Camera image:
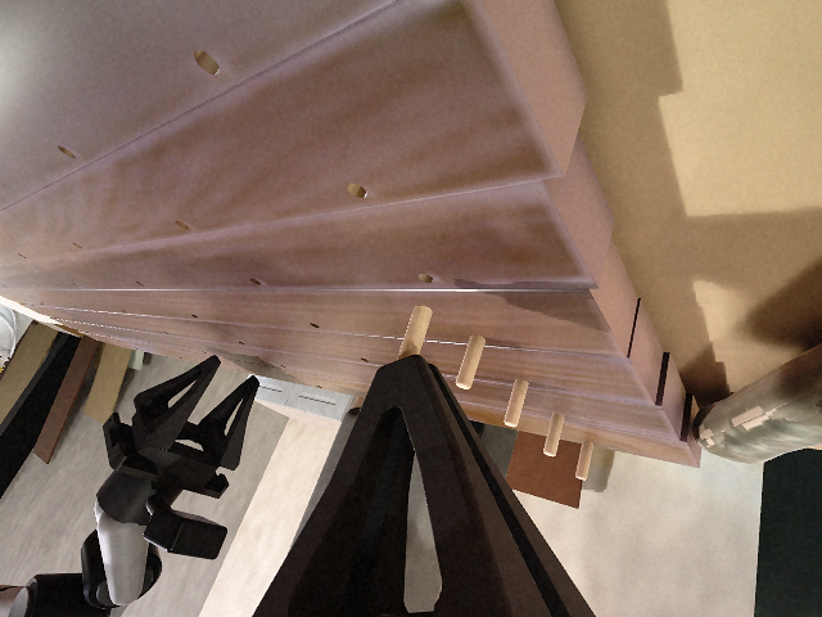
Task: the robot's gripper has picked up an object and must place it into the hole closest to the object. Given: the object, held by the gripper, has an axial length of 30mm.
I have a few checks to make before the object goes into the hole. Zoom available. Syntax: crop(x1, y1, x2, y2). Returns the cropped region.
crop(360, 240, 500, 380)
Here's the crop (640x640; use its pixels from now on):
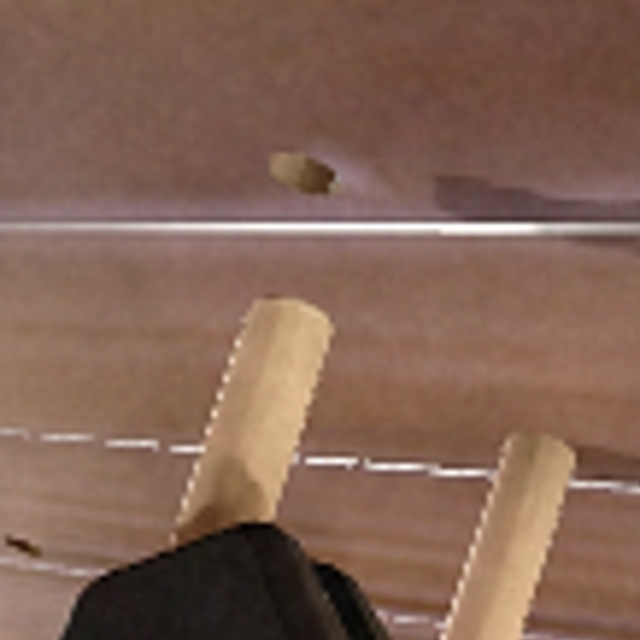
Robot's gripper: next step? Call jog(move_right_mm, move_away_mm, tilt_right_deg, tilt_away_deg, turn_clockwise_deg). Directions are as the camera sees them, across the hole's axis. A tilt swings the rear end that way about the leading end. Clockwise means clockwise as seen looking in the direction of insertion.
jog(-2.5, 2.2, -2, -3, 0)
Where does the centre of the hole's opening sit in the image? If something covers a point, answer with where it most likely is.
(305, 174)
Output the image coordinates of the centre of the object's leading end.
(294, 310)
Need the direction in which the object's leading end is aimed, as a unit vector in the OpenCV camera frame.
[0.31, -0.90, 0.32]
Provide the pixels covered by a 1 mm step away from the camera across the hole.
6.4
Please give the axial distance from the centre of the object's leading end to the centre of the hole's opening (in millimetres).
10.5 mm
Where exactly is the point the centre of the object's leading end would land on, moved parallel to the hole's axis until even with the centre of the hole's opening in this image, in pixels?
(345, 174)
